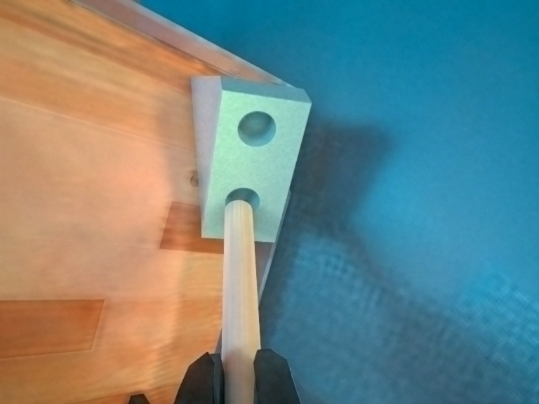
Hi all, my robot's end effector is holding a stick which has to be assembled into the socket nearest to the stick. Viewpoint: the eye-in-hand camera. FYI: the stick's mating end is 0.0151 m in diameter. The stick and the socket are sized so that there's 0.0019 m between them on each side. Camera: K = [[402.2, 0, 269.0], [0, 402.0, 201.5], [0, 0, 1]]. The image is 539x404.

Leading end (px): (238, 210)
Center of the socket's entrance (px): (242, 202)
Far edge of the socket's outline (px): (244, 216)
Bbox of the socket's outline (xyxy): [225, 187, 259, 216]
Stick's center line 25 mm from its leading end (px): (238, 242)
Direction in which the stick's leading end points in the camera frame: [-0.06, -0.62, 0.78]
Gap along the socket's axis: 2 mm
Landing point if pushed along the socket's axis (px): (238, 208)

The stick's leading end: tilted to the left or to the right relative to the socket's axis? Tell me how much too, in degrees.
5 degrees right

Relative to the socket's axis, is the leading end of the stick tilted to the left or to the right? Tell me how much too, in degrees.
5 degrees right

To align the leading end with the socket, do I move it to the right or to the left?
Right

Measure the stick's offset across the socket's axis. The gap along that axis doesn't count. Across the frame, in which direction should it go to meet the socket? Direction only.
right

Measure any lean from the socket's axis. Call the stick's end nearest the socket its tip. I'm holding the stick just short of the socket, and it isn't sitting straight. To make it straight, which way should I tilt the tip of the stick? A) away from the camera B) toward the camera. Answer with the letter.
A

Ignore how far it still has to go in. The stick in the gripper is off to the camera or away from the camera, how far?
Away from the camera, 4 mm.

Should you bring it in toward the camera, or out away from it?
In toward the camera
